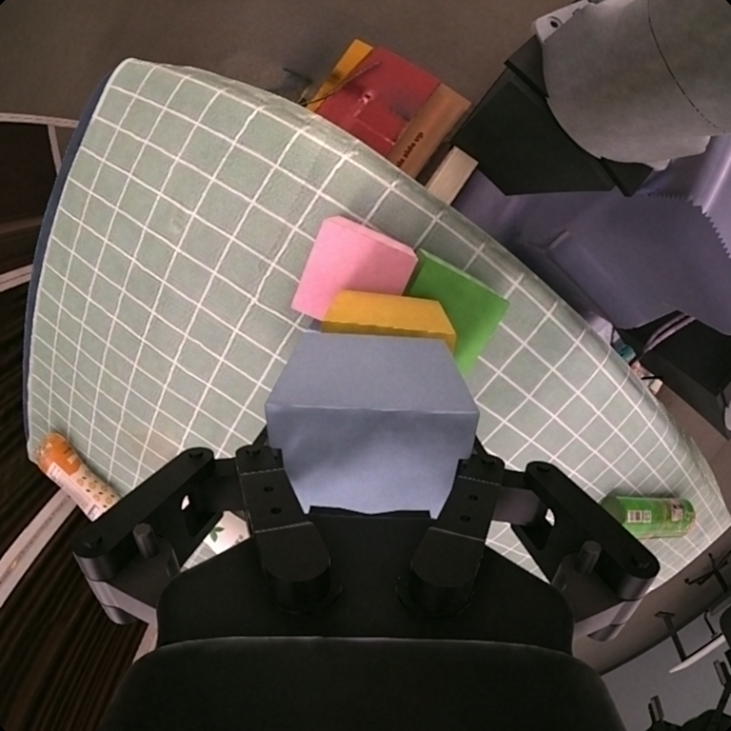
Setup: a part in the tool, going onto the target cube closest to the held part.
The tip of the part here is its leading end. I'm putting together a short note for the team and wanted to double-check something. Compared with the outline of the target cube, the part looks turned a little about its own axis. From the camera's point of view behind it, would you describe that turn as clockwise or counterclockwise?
Counterclockwise
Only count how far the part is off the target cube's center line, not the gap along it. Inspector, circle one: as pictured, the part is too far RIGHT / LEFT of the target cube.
Left
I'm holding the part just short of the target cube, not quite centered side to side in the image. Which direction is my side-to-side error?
Leftward.
